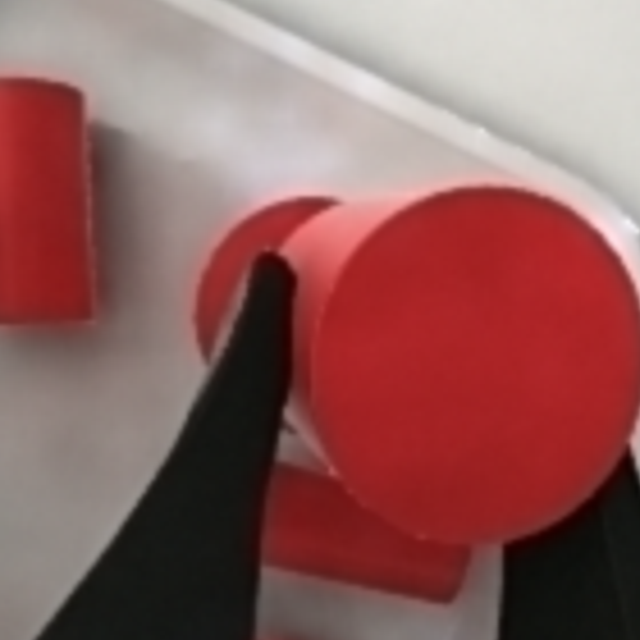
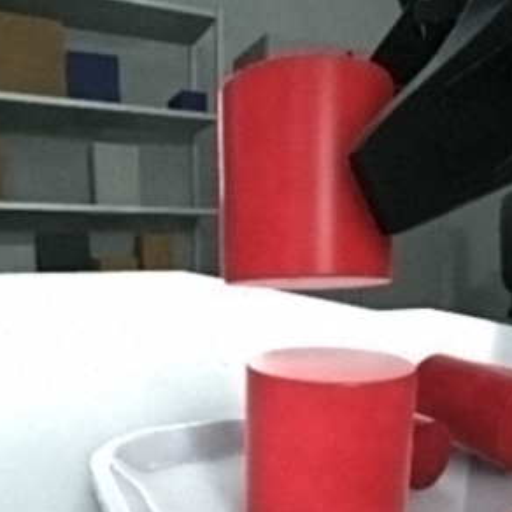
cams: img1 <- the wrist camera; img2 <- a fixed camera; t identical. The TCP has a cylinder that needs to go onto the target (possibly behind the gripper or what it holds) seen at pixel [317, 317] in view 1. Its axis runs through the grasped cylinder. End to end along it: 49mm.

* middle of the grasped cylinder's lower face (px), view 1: (385, 330)
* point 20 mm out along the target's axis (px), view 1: (327, 316)
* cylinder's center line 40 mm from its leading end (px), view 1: (465, 361)
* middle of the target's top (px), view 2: (329, 361)
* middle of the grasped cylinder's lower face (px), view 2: (306, 284)
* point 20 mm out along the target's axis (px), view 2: (332, 285)
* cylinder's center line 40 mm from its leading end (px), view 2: (305, 130)
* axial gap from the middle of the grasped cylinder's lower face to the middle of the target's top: 19.6 mm
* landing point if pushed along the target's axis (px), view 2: (304, 354)
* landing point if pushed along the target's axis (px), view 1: (370, 329)
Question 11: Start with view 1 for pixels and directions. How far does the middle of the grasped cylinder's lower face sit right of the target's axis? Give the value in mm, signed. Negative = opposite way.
+10.0
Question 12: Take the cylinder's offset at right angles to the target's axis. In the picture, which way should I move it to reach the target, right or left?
left
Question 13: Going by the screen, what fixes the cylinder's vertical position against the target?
Bring it higher
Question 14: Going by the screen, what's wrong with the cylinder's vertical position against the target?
It's low
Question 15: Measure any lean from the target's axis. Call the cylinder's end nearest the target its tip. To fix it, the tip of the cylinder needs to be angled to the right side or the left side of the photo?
It needs to be angled to the right side.
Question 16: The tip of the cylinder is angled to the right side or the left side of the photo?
It is angled to the left side.
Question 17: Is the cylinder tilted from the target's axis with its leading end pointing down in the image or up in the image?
up
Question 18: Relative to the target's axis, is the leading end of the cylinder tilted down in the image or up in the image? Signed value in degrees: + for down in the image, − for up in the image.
-5
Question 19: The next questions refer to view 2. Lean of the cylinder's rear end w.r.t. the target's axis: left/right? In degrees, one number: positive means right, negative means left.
-2
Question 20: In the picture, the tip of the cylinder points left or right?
right
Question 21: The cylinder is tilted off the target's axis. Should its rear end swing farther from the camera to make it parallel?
no
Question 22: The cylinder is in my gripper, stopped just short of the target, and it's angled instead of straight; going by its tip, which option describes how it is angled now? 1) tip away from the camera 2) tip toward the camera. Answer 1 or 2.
2
